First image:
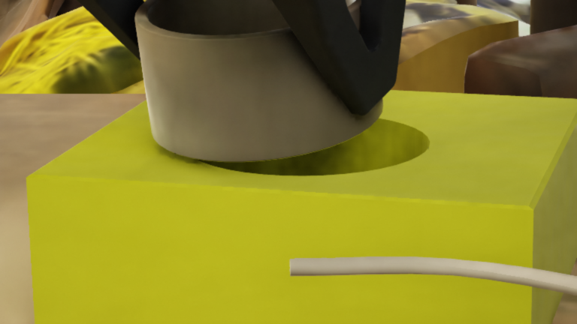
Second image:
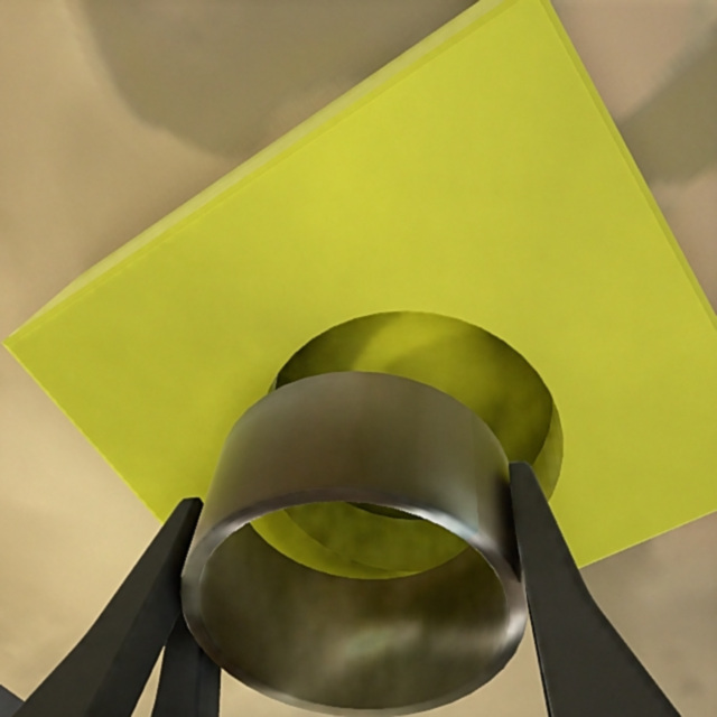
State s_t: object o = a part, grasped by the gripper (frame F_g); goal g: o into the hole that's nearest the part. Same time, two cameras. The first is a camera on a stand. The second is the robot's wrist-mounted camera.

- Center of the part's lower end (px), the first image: (267, 118)
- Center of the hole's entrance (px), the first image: (307, 142)
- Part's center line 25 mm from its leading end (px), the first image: (255, 18)
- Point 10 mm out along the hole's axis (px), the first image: (306, 101)
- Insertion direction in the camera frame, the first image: [0.02, 0.96, 0.27]
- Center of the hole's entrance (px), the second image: (407, 451)
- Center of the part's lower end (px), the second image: (363, 490)
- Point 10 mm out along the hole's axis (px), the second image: (405, 481)
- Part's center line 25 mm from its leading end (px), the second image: (353, 595)
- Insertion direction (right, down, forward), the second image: [0.10, -0.43, 0.90]
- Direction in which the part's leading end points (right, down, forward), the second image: [0.07, -0.56, 0.83]
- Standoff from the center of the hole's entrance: 5.5 mm
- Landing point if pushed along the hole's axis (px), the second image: (366, 473)
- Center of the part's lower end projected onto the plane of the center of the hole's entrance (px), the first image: (267, 140)
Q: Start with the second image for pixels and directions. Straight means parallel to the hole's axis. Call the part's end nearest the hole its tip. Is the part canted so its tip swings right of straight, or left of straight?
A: Left
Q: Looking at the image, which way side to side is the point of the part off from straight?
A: Left
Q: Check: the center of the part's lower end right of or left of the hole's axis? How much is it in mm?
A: Left, 7.4 mm
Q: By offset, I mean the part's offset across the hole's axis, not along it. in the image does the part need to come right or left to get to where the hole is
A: right
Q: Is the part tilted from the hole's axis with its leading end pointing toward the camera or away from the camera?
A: Toward
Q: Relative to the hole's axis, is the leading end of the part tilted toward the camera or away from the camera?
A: Toward
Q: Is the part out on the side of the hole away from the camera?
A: Yes
